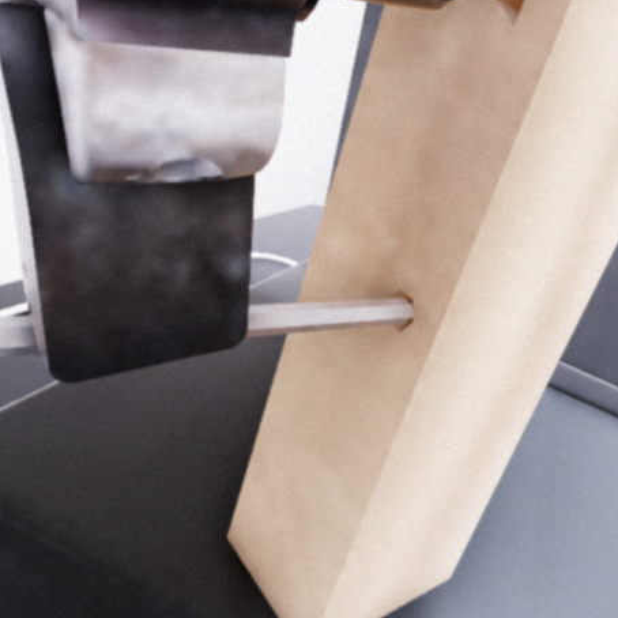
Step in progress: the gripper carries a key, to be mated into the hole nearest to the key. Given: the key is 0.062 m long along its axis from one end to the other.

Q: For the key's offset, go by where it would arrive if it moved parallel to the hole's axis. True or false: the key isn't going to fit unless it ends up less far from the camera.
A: False
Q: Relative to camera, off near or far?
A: Near
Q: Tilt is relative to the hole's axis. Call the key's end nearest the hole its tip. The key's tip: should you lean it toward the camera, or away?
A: away
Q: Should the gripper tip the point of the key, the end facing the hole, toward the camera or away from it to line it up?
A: Away from it
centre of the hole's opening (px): (399, 310)
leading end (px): (404, 311)
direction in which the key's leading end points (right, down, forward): [0.75, -0.05, 0.66]
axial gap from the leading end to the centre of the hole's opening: 2 mm
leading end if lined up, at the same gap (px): (389, 311)
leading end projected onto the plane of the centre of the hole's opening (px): (414, 310)
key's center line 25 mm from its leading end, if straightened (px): (278, 318)
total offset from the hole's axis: 4 mm
